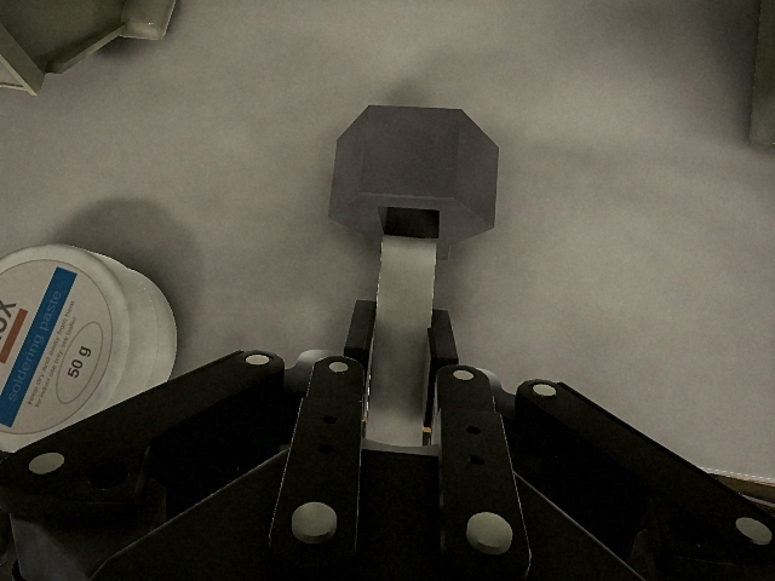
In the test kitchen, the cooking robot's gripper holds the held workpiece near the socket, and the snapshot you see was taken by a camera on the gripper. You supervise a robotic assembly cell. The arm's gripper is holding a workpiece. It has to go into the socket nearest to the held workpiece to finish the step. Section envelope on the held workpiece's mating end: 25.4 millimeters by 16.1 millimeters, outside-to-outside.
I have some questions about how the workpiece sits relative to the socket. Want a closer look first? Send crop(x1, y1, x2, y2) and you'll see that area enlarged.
crop(220, 120, 630, 530)
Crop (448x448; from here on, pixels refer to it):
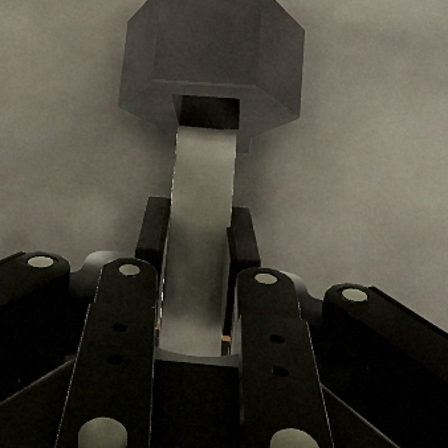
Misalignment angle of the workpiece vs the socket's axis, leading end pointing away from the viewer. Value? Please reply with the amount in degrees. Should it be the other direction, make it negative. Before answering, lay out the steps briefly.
If it were straight, the workpiece would be seen about 74° from end-on
It's seen about 75° from end-on
Its rear end leans 75 - 74 = 1° away from the viewer, so its leading end points toward the viewer
=> -1
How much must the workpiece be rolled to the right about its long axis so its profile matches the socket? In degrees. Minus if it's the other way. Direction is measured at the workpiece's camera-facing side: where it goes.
-6
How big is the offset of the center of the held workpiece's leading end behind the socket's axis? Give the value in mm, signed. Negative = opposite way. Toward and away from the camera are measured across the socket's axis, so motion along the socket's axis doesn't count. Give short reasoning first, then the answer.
Leading end at (205, 136), socket at (207, 113)
Gap along the axis ≈ 2.6 mm
Pushed straight in, it lands at (205, 127)
Its miss has a component of 14.3 px away from the viewer
Scale that way ≈ 1.09 px/mm
Offset = 14.3 / 1.09 = 13.1 mm
=> +13.1
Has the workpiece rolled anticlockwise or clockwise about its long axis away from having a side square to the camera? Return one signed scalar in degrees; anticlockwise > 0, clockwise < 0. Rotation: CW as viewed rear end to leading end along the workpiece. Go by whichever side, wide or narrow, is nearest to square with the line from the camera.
-3
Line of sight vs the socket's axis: 72 degrees
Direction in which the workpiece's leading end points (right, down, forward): [0.09, -0.98, 0.18]
